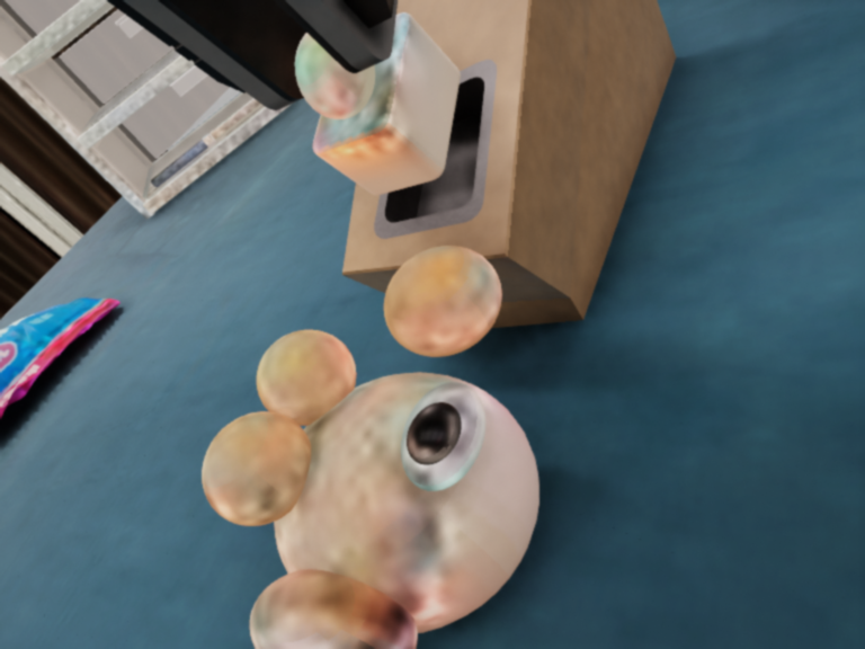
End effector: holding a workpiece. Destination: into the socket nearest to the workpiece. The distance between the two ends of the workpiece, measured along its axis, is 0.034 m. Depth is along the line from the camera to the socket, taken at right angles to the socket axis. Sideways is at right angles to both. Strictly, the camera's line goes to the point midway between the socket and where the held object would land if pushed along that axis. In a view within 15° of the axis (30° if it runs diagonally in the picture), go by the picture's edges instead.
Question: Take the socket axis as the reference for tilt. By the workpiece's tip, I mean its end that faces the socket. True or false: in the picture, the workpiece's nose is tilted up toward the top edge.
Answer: False

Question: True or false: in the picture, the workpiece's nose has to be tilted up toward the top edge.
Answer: True

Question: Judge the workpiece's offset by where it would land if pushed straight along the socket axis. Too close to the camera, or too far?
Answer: Too far.

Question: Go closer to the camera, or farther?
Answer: Closer.

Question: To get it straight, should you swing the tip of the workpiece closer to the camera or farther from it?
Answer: farther

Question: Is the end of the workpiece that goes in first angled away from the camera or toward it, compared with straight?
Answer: toward
